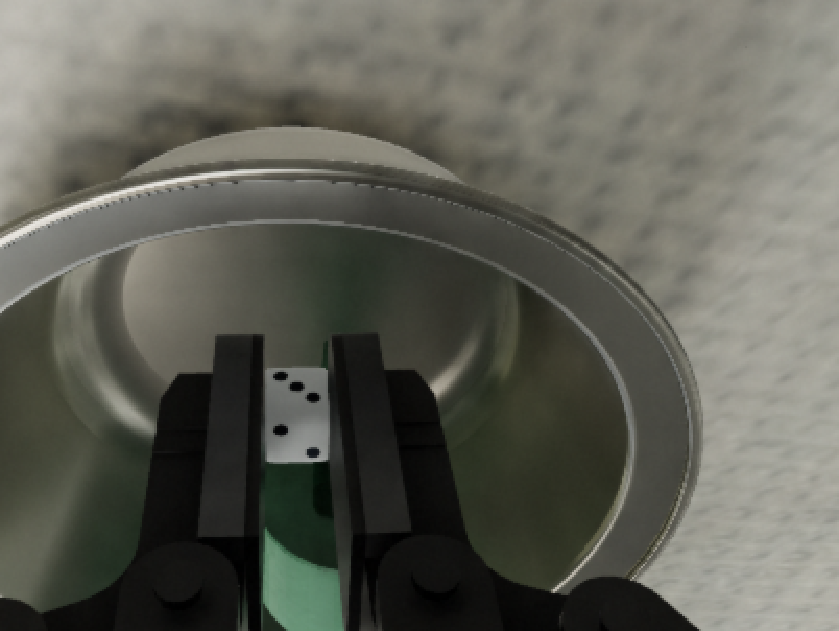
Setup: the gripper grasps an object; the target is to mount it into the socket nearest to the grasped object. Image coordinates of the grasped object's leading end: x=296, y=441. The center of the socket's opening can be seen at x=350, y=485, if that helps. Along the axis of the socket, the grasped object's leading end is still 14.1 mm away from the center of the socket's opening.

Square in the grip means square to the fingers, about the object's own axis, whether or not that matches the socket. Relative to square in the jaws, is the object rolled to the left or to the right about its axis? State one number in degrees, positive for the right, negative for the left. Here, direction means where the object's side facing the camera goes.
-1

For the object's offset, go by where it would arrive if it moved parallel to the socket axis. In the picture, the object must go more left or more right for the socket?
More right

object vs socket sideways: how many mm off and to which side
8.8 mm, left

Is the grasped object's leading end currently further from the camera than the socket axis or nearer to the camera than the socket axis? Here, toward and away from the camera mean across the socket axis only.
nearer

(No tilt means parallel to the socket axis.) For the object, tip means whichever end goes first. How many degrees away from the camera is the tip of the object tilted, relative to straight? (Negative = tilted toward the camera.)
-4°

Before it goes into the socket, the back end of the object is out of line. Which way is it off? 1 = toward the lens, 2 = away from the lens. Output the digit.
2
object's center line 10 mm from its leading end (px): x=296, y=392
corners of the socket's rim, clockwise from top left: x=312, y=456, x=385, y=455, x=391, y=516, x=313, y=518
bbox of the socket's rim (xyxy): [312, 455, 391, 518]
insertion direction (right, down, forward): [-0.03, 0.79, 0.61]
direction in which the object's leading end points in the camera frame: [-0.03, 0.83, 0.55]
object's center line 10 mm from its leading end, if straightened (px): x=296, y=396
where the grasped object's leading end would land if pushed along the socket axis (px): x=296, y=498
